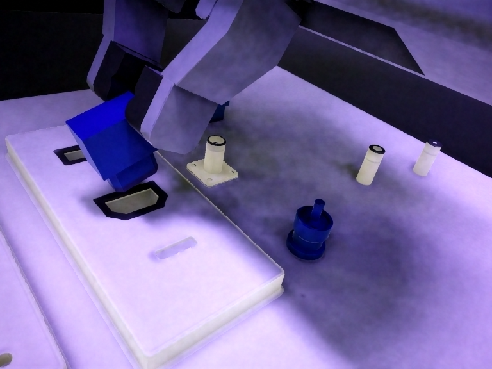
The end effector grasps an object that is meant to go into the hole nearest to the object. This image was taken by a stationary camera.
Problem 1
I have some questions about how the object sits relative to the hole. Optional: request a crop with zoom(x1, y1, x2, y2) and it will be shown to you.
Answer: zoom(60, 90, 220, 250)
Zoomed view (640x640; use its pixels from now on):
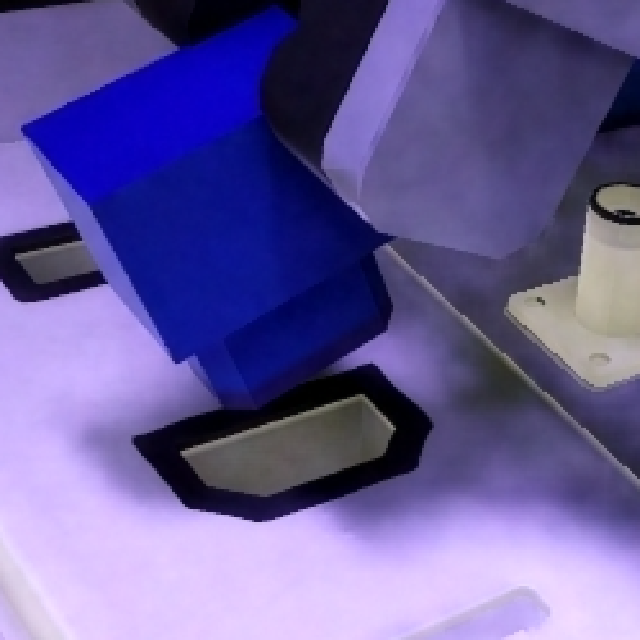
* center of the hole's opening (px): [298, 444]
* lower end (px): [300, 345]
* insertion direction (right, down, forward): [-0.17, 0.80, 0.58]
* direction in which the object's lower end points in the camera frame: [0.09, 0.66, 0.74]
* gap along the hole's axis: 10.8 mm
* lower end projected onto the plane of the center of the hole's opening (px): [300, 443]
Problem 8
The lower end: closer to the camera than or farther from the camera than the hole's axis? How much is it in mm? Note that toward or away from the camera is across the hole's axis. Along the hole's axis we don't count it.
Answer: farther, 0.1 mm
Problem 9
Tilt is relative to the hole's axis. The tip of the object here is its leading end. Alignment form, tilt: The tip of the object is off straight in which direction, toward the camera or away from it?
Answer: The tip is off straight by 9° away from the camera.
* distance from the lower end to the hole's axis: 0.2 mm
